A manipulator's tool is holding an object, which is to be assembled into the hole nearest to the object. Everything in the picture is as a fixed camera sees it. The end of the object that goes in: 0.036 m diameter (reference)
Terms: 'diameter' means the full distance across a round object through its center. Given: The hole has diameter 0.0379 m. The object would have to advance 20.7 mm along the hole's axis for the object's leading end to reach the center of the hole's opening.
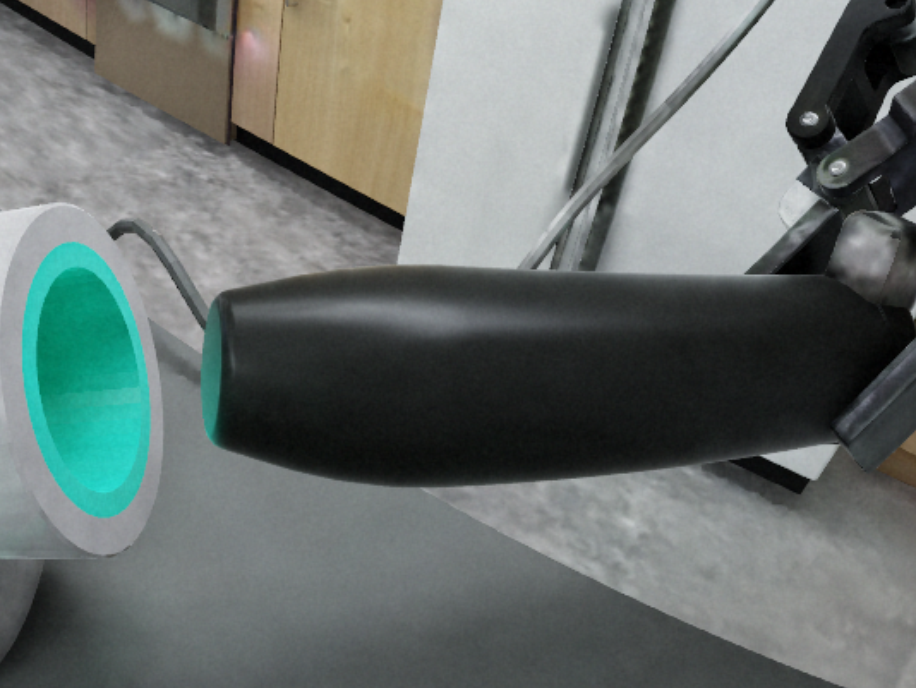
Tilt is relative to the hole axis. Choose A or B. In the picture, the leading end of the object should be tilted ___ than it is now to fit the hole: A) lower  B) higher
A
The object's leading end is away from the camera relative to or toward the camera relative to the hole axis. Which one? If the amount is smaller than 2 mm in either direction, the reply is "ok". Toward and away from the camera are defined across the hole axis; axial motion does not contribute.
ok
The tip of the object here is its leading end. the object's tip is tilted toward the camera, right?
yes
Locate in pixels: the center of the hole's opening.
(94, 379)
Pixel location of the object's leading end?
(210, 368)
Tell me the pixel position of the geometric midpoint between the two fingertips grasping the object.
(786, 392)
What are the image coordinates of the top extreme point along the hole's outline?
(80, 266)
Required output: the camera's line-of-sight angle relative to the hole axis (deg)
64 deg
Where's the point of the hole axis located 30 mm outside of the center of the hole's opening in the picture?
(266, 359)
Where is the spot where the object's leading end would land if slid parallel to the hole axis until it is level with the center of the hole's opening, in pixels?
(93, 381)
